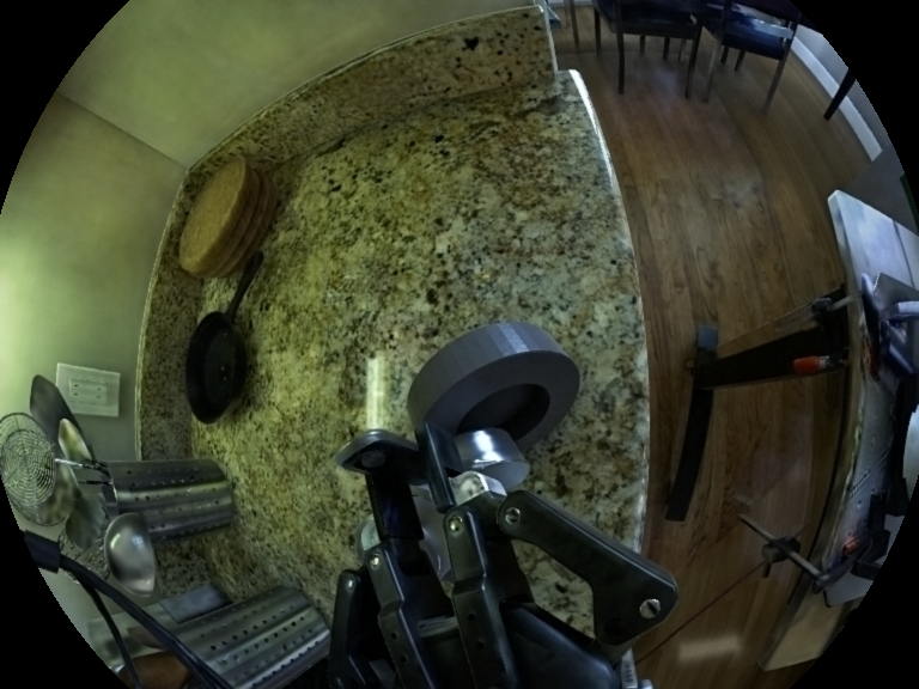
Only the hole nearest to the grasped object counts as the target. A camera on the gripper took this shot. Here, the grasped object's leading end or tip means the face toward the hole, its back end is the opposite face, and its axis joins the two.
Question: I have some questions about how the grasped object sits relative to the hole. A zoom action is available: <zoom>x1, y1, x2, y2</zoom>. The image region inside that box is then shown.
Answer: <zoom>340, 330, 600, 590</zoom>
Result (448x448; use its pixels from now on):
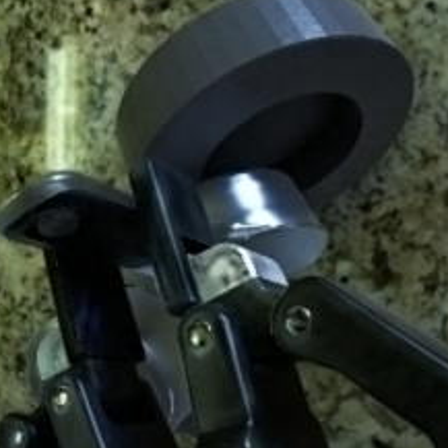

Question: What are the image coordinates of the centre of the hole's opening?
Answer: (285, 156)

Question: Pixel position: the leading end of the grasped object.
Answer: (221, 210)

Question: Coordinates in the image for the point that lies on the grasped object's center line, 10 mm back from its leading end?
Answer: (231, 233)

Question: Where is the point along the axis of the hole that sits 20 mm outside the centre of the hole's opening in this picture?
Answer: (309, 201)

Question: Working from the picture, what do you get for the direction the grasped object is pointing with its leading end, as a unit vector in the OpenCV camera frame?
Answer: [-0.33, -0.65, 0.68]

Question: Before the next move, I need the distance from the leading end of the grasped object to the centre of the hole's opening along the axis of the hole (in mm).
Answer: 4.8

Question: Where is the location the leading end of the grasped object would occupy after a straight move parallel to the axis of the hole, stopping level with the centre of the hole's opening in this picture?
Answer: (217, 199)

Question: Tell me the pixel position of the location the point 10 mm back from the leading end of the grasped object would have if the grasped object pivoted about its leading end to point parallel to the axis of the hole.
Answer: (231, 233)

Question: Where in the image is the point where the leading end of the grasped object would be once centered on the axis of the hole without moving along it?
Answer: (290, 167)

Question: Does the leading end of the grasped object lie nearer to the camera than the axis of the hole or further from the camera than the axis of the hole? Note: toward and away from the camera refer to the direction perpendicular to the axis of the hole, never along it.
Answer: Further

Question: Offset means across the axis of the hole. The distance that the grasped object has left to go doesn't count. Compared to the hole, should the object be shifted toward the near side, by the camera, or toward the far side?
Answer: Toward the near side, 6.4 mm.

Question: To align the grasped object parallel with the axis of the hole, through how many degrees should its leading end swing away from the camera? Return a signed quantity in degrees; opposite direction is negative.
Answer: 3
